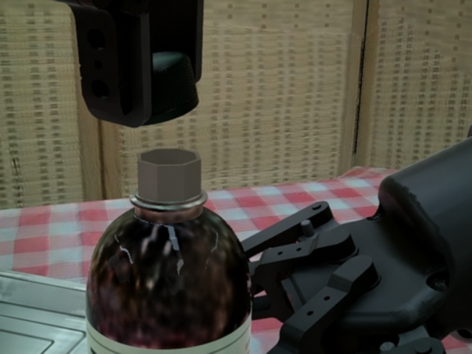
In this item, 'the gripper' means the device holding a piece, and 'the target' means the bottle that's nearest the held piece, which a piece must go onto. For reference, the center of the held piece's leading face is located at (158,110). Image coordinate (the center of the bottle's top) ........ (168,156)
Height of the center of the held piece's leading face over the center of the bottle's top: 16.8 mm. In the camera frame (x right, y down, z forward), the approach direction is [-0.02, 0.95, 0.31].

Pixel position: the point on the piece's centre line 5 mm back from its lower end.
(155,96)
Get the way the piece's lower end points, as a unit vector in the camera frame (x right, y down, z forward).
[0.19, 0.89, 0.42]
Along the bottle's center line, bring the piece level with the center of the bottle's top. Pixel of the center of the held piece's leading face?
(159,155)
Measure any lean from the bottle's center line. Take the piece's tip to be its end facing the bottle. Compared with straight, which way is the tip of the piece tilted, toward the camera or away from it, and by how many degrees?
Away from the camera, 6°
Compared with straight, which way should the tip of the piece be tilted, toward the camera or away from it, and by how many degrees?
Toward the camera, 6°
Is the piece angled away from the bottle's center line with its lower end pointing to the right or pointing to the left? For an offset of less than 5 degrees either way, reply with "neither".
right
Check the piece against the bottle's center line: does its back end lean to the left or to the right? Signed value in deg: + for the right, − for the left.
-13
